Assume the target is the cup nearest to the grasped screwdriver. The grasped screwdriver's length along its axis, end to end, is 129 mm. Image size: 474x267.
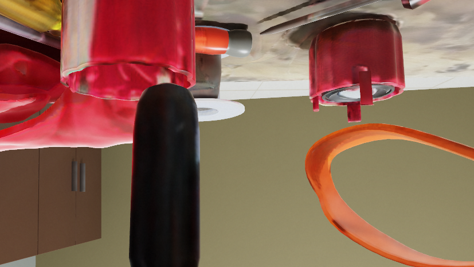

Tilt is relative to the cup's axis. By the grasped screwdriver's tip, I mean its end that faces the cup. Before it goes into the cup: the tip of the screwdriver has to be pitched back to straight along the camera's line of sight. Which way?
Toward the lens

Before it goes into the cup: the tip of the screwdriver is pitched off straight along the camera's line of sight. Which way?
Away from the lens

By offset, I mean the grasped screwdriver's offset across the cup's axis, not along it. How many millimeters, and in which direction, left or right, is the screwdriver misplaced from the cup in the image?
13 mm, right

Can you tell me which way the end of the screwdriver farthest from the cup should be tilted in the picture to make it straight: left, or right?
Right

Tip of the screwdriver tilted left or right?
Right

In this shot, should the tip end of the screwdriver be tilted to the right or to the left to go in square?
It should be tilted to the left.

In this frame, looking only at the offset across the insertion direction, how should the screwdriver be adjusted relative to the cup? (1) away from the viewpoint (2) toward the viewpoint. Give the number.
1
